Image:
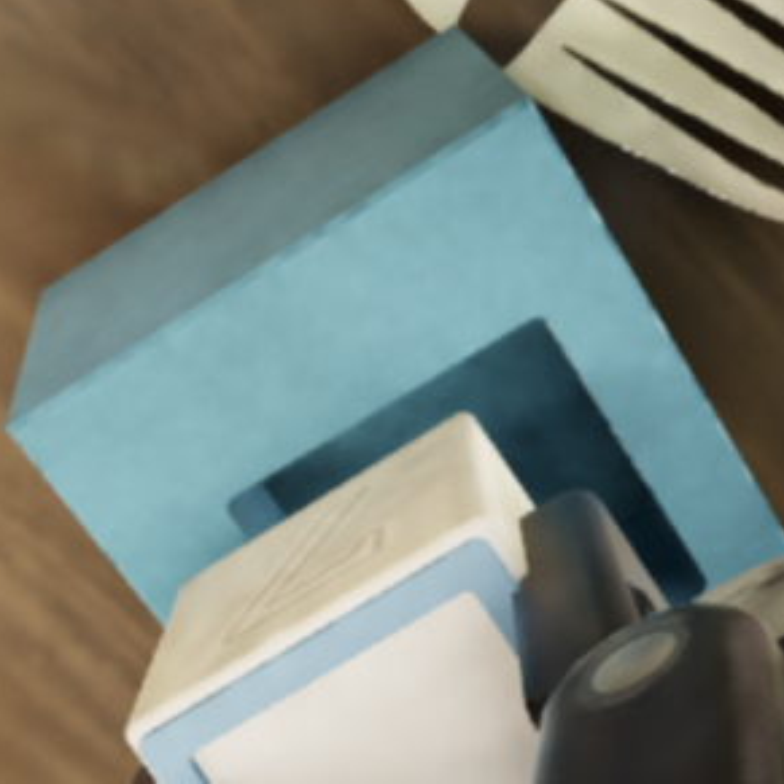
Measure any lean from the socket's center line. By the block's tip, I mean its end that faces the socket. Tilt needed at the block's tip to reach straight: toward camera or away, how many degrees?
Toward, 11.5°
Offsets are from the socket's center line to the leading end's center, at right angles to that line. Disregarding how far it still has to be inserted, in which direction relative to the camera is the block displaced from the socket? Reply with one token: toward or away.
away
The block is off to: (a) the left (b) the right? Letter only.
a
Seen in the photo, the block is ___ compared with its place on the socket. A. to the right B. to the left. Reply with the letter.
B
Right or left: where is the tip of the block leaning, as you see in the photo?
right
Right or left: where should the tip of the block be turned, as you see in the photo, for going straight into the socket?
left
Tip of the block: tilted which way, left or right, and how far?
4.4° to the right
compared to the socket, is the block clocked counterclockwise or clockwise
counterclockwise
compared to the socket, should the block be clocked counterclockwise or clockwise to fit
clockwise
